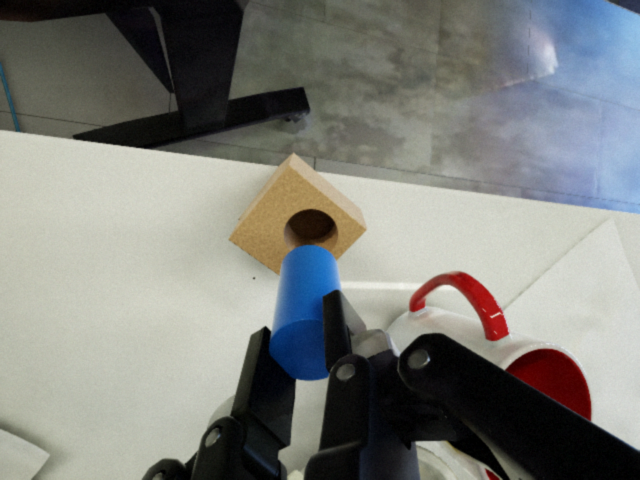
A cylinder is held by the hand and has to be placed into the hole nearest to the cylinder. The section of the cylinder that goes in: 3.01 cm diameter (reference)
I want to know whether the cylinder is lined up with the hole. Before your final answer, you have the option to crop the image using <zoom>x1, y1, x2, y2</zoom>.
<zoom>220, 190, 440, 410</zoom>
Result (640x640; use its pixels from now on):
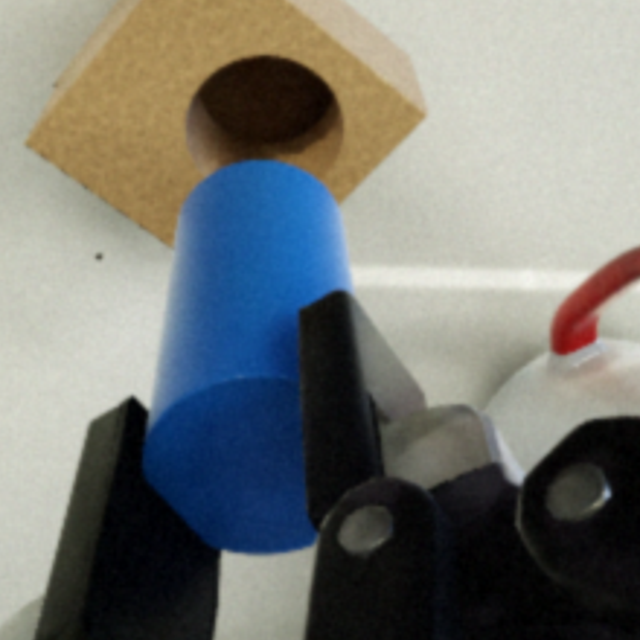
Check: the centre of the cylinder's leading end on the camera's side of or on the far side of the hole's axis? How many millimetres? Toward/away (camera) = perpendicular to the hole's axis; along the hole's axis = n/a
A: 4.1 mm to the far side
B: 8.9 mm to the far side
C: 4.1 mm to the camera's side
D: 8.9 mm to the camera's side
B
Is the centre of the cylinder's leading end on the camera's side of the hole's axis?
No
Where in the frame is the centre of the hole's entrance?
[264, 131]
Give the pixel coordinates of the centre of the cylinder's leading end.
[260, 234]
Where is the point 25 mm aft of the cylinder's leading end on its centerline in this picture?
[260, 317]
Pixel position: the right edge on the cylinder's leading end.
[344, 237]
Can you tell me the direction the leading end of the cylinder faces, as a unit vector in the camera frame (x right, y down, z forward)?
[-0.02, -0.43, 0.90]
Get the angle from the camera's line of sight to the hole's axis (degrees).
24.0
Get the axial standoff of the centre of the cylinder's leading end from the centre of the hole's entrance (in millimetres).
25.1
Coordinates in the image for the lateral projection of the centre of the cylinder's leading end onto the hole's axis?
[261, 190]
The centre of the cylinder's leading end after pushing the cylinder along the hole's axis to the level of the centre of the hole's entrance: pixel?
[263, 172]
